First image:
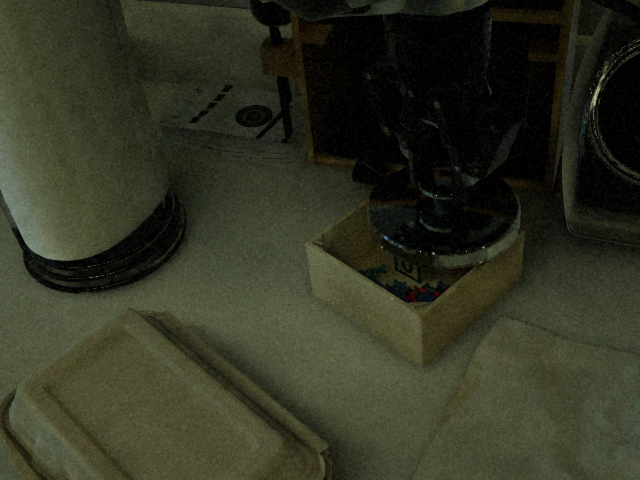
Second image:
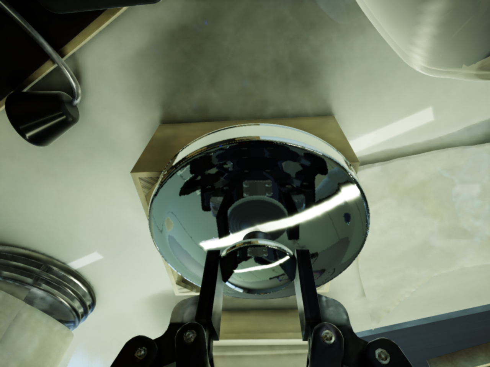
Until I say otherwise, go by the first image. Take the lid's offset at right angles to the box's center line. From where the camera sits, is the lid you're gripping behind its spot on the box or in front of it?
Behind

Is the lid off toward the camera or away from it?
away

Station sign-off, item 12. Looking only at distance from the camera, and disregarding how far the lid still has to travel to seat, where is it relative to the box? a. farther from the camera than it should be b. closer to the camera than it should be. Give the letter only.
a

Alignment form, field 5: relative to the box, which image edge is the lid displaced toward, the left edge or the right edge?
Right edge

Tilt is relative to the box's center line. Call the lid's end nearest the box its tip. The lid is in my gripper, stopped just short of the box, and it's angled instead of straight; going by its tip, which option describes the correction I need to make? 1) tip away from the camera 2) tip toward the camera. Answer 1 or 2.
1
